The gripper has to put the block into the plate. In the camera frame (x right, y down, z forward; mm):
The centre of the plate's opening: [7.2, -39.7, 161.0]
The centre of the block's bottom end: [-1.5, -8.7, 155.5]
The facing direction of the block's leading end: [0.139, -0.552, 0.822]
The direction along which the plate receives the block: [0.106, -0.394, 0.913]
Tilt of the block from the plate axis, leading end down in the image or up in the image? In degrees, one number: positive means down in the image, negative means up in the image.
-10
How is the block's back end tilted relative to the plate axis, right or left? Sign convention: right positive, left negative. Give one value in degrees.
-2
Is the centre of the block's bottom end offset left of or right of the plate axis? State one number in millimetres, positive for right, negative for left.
-6.8
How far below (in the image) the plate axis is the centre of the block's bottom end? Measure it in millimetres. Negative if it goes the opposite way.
+26.3
